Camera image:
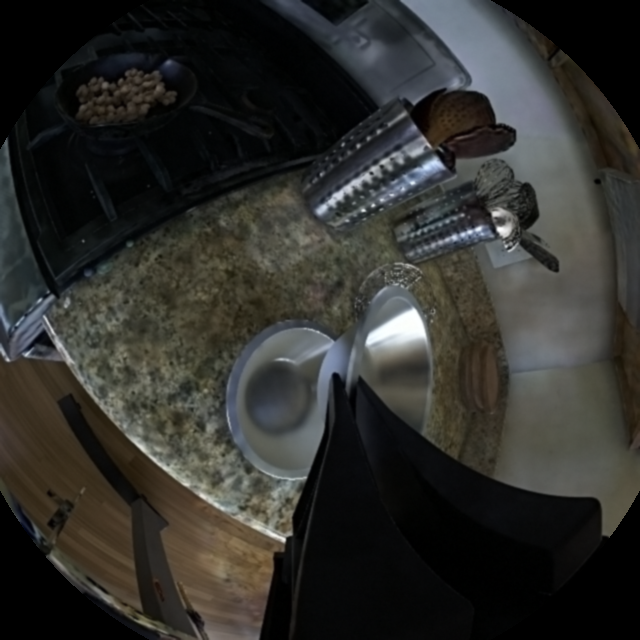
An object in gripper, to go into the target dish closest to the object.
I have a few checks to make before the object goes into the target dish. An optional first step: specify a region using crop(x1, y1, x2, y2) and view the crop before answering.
crop(160, 220, 420, 480)
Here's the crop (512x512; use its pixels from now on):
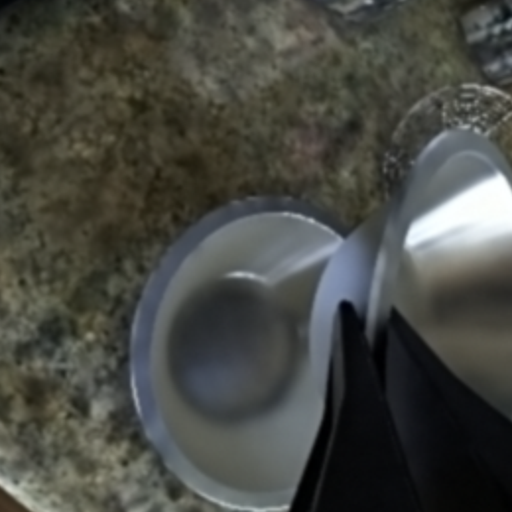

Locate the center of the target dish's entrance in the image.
(289, 356)

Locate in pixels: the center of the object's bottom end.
(369, 325)

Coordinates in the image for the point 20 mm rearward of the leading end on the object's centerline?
(413, 329)

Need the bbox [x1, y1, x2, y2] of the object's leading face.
[306, 232, 415, 417]

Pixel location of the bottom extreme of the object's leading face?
(358, 417)

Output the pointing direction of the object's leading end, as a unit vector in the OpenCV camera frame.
[-0.76, 0.07, 0.65]

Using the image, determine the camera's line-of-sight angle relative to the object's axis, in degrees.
56°

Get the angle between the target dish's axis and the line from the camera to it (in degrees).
36°

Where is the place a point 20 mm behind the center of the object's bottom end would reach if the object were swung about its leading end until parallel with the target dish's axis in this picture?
(408, 326)

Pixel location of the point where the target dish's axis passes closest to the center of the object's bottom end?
(345, 363)

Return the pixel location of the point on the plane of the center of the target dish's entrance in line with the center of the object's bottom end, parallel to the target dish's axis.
(313, 324)

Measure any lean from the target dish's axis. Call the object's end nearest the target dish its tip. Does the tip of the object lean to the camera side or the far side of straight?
It leans to the camera side, by 11°.

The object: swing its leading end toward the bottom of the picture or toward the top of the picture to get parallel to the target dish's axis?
Down

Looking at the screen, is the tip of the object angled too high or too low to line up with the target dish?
Too high

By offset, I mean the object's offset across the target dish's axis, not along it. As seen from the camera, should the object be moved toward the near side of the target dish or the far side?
near

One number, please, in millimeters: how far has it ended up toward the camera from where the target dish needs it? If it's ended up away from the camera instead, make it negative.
-11.7 mm

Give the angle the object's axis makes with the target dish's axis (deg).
11°
